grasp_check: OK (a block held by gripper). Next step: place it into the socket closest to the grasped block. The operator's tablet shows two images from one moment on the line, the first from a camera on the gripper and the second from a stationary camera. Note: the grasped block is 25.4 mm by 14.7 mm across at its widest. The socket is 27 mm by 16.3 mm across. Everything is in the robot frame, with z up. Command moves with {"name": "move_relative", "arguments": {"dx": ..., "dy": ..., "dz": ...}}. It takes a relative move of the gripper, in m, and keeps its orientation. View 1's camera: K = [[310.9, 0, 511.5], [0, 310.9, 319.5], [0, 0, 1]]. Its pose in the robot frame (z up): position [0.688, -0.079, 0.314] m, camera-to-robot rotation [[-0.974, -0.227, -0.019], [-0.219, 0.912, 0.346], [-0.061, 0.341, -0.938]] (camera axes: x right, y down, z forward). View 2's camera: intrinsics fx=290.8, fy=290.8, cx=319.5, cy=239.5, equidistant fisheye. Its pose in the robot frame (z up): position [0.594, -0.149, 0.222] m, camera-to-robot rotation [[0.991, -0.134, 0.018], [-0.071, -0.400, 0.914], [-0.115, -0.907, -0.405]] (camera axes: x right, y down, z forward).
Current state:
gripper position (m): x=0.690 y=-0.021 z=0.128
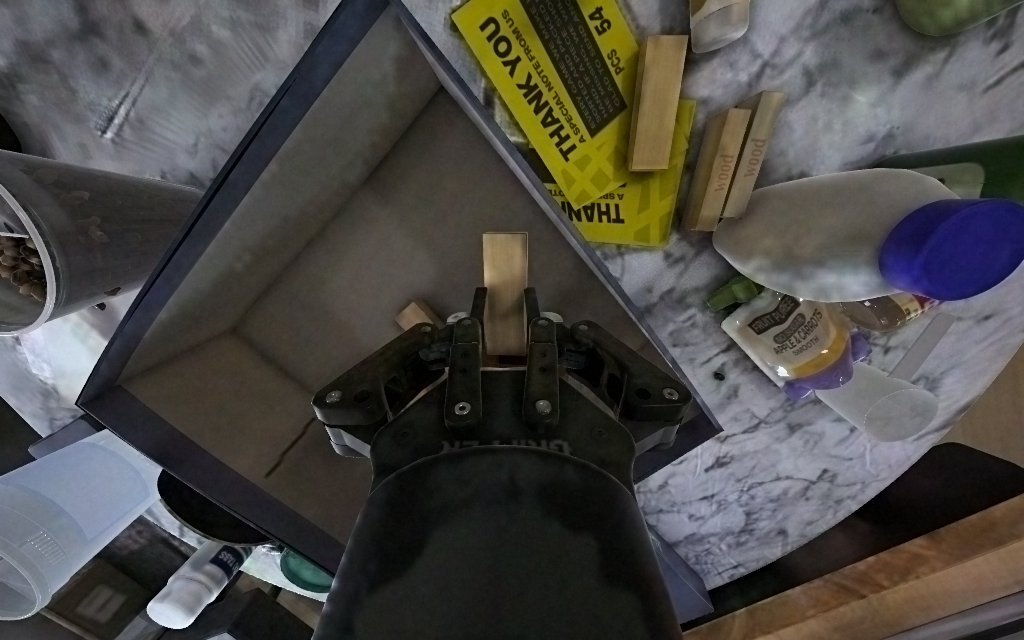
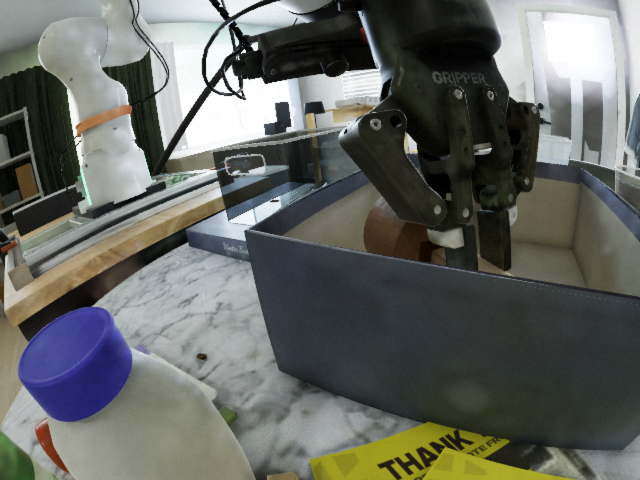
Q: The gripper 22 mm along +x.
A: {"name": "move_relative", "arguments": {"dx": 0.022, "dy": 0.000, "dz": 0.000}}
